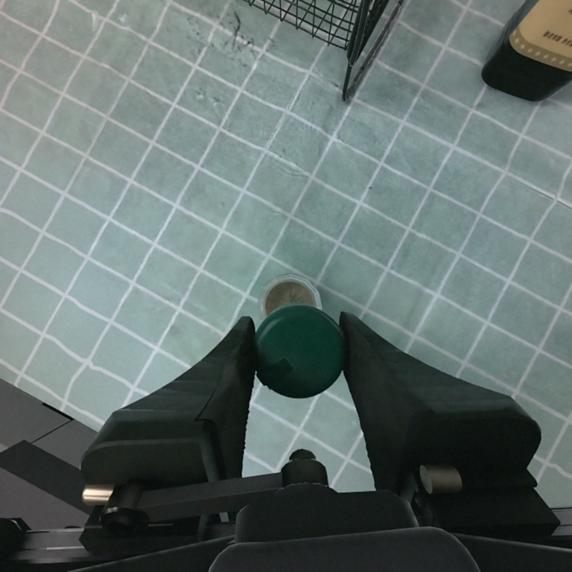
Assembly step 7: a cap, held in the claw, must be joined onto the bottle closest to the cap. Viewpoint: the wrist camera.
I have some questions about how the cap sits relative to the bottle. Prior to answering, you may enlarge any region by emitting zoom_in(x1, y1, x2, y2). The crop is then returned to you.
zoom_in(200, 220, 380, 400)
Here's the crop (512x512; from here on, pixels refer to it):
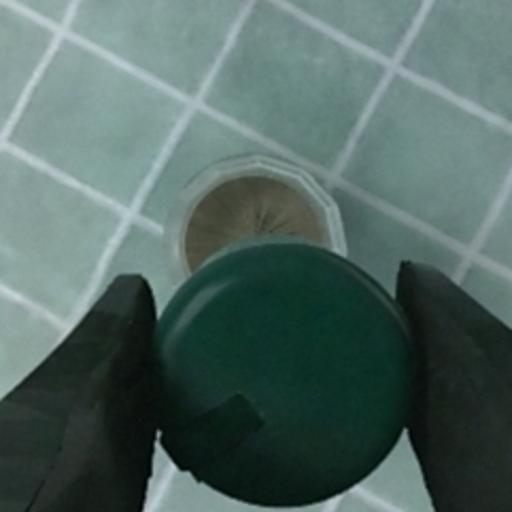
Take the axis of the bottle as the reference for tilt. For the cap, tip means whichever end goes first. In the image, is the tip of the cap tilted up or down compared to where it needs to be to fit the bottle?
up
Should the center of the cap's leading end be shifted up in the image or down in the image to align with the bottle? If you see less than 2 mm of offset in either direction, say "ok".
Up
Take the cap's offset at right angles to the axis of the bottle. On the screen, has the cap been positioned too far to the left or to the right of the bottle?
It has been positioned too far to the right.
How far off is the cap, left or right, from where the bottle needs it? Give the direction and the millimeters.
4 mm right
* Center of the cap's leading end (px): (275, 333)
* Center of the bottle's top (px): (253, 246)
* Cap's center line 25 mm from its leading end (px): (278, 392)
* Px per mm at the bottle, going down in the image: 5.9
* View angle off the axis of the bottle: 3°
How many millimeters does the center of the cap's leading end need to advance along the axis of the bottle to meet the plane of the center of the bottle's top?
Unclear from nearly end-on: roughly 0 to 8 mm. A look from the side would help.
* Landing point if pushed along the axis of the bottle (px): (274, 330)
